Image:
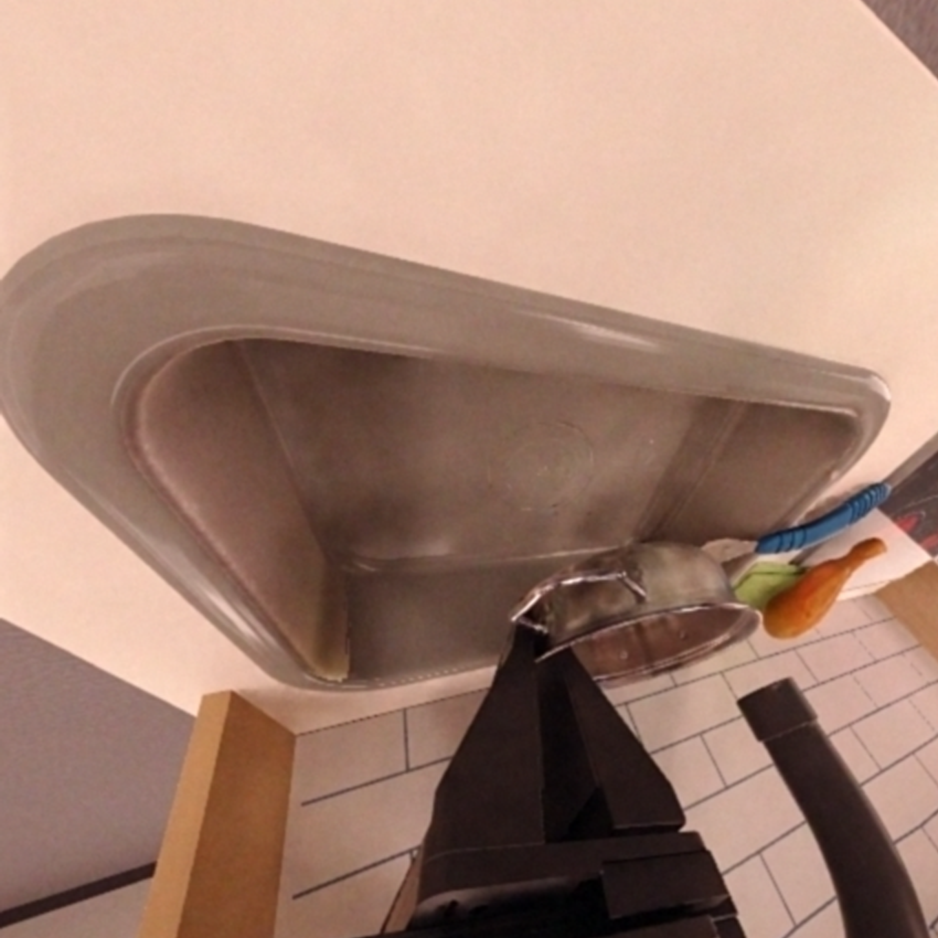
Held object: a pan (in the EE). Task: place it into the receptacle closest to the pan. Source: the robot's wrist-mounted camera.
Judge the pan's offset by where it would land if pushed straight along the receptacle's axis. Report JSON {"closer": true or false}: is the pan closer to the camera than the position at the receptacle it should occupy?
{"closer": false}
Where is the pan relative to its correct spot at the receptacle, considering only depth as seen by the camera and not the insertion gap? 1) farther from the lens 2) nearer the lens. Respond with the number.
1
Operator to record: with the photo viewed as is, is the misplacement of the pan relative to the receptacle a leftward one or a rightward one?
Rightward
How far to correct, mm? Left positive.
9.7 mm
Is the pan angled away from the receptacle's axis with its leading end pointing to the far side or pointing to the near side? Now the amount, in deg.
2° to the near side
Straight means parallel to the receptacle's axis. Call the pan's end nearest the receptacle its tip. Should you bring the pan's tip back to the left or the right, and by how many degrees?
The left, 8°
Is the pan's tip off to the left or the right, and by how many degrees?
The right, 8°
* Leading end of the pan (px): (617, 593)
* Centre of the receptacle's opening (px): (584, 570)
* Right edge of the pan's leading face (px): (708, 566)
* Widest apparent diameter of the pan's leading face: 189 px
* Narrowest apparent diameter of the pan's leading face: 78 px
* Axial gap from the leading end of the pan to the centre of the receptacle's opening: 9.1 mm
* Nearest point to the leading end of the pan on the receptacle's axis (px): (591, 587)
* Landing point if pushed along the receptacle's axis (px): (610, 577)
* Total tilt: 8°
